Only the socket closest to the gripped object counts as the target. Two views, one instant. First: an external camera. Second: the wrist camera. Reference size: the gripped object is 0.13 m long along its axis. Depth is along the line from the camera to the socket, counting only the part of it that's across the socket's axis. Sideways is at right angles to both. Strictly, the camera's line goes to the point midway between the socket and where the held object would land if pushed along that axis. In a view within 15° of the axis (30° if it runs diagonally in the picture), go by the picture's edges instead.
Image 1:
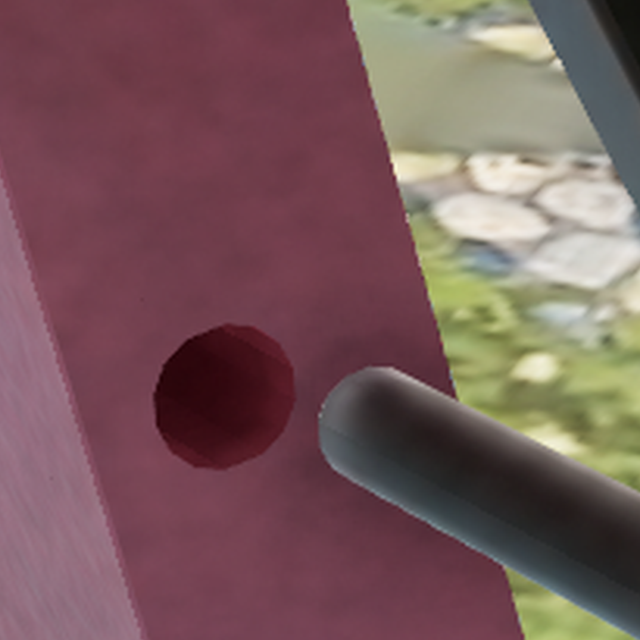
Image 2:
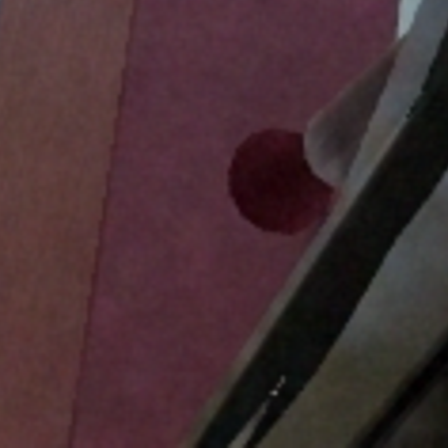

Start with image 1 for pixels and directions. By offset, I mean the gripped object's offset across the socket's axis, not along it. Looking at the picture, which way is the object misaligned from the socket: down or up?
Up
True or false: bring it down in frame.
True
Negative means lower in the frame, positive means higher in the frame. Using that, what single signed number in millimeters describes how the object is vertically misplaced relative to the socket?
+2.7 mm
